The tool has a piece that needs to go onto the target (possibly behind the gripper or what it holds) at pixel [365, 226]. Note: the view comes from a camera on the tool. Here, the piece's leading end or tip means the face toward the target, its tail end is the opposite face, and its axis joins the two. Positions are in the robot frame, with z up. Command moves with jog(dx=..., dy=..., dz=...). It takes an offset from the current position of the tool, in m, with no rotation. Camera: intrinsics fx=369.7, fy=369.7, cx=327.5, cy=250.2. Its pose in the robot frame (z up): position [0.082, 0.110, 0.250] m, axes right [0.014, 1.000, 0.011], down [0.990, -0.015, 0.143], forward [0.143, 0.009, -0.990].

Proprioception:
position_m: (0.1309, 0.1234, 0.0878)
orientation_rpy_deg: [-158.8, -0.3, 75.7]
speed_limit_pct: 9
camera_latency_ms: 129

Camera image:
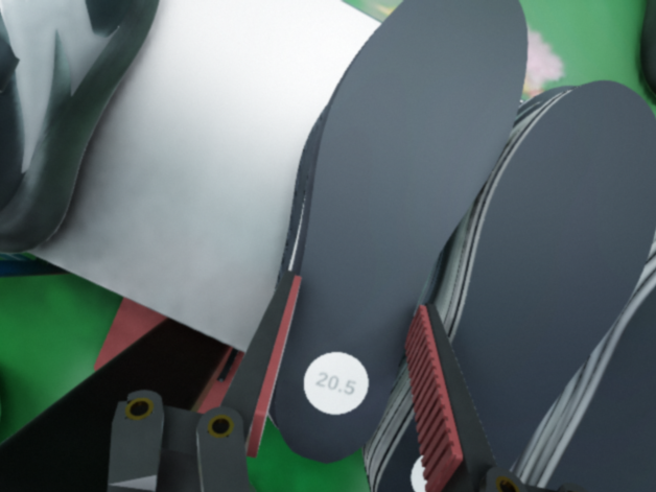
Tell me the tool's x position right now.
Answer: 0.1309
